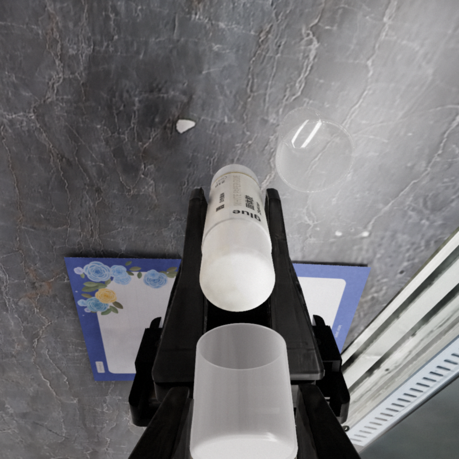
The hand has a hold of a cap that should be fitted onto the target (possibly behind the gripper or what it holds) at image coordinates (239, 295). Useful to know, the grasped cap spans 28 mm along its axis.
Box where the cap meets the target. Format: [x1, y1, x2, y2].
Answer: [140, 179, 420, 459]
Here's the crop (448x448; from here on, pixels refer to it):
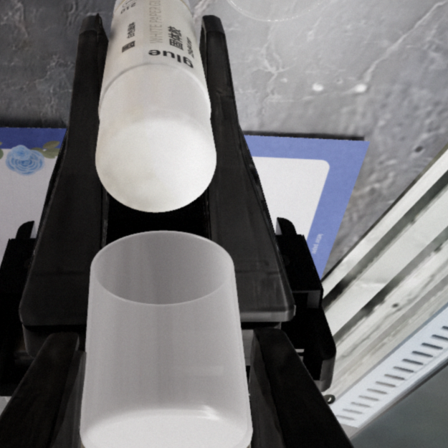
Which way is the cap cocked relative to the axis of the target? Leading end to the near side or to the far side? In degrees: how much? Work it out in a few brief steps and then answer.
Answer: Leading end at (162, 270)
20 mm back along its center line: (164, 388)
If it were straight, that would be at (166, 380)
The difference has a component of 8.3 px to the far side
At about 3.44 px/mm, that's 8.3 / 3.44 = 2.4 mm
Its tail end leans asin(2.4 / 20) = 7° that way, so its leading end points to the near side
So: 7° to the near side
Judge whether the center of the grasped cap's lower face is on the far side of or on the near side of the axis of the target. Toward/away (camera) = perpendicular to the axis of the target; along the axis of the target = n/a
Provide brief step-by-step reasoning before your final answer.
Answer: Leading end at (162, 270), target at (159, 186)
Gap along the axis ≈ 12.9 mm
Pushed straight on, it lands at (160, 215)
Its miss has a component of 29.6 px to the far side
Scale that way ≈ 3.65 px/mm
Offset = 29.6 / 3.65 = 8.1 mm
So: Far side
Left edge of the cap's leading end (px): (90, 272)
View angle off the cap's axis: 60°
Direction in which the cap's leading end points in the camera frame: [0.00, -0.67, 0.74]
